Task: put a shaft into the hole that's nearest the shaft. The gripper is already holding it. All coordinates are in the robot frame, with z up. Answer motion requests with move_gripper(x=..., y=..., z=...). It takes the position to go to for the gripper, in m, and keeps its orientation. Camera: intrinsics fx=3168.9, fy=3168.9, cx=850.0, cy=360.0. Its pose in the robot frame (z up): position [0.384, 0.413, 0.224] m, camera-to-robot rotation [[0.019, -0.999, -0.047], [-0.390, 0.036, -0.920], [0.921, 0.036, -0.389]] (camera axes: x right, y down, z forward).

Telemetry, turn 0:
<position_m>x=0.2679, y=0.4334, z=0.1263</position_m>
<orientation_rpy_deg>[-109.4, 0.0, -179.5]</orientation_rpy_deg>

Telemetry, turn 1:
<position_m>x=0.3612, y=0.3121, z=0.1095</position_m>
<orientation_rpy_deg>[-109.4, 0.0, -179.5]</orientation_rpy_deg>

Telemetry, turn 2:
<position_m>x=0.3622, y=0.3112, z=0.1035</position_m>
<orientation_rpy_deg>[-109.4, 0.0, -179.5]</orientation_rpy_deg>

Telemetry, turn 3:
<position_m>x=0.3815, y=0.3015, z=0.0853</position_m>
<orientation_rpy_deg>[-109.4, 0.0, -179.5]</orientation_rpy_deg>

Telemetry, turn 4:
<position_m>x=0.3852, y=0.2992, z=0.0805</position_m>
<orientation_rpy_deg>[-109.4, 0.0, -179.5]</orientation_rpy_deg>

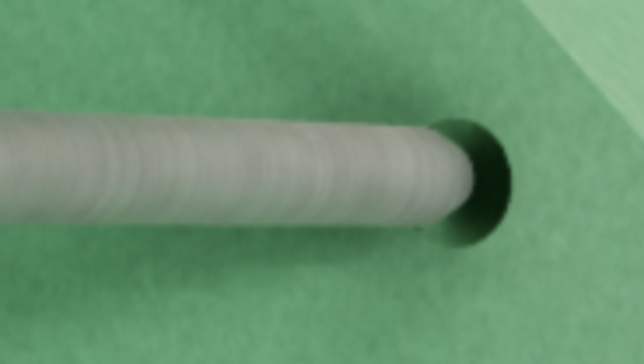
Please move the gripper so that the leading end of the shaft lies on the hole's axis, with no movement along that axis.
move_gripper(x=0.3847, y=0.2992, z=0.0798)

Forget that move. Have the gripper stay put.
move_gripper(x=0.3852, y=0.2992, z=0.0805)

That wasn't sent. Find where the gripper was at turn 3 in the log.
x=0.3815, y=0.3015, z=0.0853
